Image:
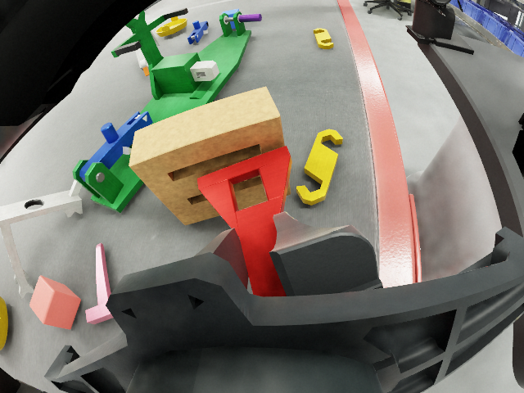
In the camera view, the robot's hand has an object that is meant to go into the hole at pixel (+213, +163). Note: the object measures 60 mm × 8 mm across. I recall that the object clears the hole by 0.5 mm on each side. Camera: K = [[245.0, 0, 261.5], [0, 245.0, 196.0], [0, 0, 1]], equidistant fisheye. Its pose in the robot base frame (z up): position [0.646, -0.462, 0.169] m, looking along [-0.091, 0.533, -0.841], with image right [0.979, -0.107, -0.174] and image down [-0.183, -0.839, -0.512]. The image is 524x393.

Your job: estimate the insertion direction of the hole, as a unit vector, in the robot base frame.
[-0.12, 0.99, 0.00]
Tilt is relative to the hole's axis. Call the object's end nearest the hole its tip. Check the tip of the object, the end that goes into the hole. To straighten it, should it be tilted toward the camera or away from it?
Away from it
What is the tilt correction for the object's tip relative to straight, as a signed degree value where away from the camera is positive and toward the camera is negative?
+7°
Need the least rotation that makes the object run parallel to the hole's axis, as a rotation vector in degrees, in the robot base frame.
[-7, -1, 0]
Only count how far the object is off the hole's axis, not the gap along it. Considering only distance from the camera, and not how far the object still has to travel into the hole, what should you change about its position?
Move it closer to the camera
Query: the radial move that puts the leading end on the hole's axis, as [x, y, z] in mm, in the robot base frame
[-16.3, -2.0, 5.7]
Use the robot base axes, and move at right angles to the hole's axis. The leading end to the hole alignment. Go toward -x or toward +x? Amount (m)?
0.0163 m -x
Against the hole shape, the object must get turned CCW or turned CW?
CW
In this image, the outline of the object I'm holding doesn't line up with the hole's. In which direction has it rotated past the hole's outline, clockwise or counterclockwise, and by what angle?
Counterclockwise, 6°.
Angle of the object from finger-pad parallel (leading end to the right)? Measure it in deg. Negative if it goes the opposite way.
0
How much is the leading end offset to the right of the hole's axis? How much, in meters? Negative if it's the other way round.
+0.0171
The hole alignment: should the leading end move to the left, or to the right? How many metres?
0.0171 m left
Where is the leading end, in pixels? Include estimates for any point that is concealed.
(242, 164)
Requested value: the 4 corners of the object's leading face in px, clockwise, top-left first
(196, 178), (286, 145), (288, 152), (202, 183)
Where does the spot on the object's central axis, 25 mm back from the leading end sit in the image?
(251, 199)
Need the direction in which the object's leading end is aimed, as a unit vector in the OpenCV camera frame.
[-0.25, -0.86, 0.44]
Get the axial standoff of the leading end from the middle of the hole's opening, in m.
0.0034
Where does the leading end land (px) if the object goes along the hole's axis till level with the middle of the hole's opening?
(241, 160)
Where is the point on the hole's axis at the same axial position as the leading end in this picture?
(214, 167)
